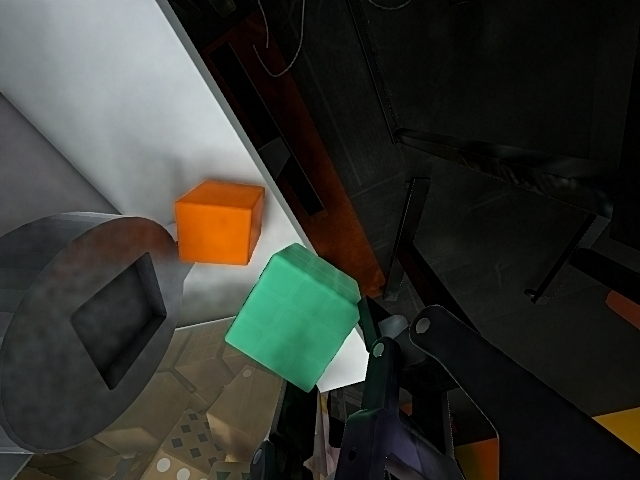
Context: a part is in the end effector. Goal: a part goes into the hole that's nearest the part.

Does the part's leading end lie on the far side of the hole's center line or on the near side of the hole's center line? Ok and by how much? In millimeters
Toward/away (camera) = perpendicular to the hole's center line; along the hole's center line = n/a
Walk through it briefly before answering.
Leading end at (263, 282), hole at (131, 316)
Gap along the axis ≈ 82.3 mm
Pushed straight in, it lands at (132, 272)
Its miss has a component of 12.0 px to the near side
Scale that way ≈ 1.09 px/mm
Offset = 12.0 / 1.09 = 11.0 mm
Answer: near side, 11.0 mm
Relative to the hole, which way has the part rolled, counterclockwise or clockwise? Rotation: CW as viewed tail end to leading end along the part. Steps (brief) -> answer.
Across its leading end, its midline runs from (242, 318) to (285, 245)
Matched to the hole, that would run from (250, 310) to (280, 250)
So it's rolled about 20° clockwise
Answer: clockwise
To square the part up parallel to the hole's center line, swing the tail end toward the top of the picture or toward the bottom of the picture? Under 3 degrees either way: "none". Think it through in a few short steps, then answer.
Leading end at (263, 282)
50 mm back along its center line: (328, 323)
If it were straight, that would be at (338, 288)
The difference has a component of 35.4 px toward the bottom of the picture
At about 1.56 px/mm, that's 35.4 / 1.56 = 22.7 mm
Its tail end leans asin(22.7 / 50) = 27° that way, so its leading end points toward the top of the picture
Answer: up
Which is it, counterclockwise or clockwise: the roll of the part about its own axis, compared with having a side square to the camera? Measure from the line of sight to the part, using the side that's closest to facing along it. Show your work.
Across its leading end, its midline runs from (242, 318) to (285, 245)
Square to the camera, that would run from (236, 323) to (288, 246)
So it's rolled about 24° counterclockwise
Answer: counterclockwise
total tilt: 27 degrees
